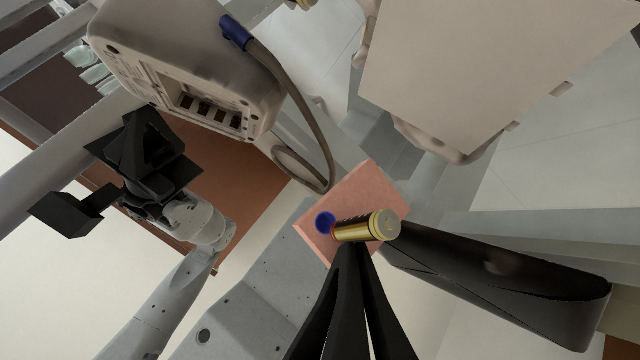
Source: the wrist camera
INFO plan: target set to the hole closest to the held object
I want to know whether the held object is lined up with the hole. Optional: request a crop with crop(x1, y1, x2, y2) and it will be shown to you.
crop(280, 190, 390, 300)
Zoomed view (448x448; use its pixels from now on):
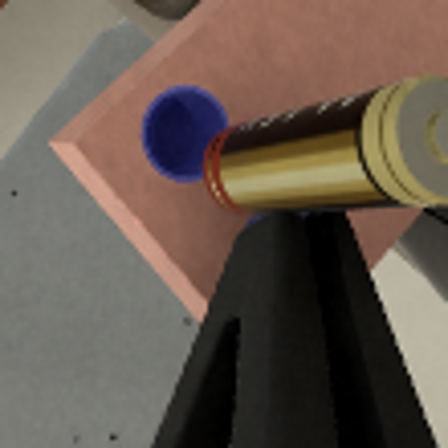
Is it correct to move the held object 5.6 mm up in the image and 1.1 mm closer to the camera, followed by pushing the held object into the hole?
No. Tilt the held object's tail end 7° down in the image and 3° closer to the camera, pivoting on its leading end. Then make that move, and slide it straight in.
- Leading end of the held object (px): (241, 170)
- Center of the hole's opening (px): (186, 133)
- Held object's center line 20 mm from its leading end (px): (308, 159)
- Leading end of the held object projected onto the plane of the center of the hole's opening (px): (190, 165)
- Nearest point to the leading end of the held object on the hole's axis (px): (236, 134)
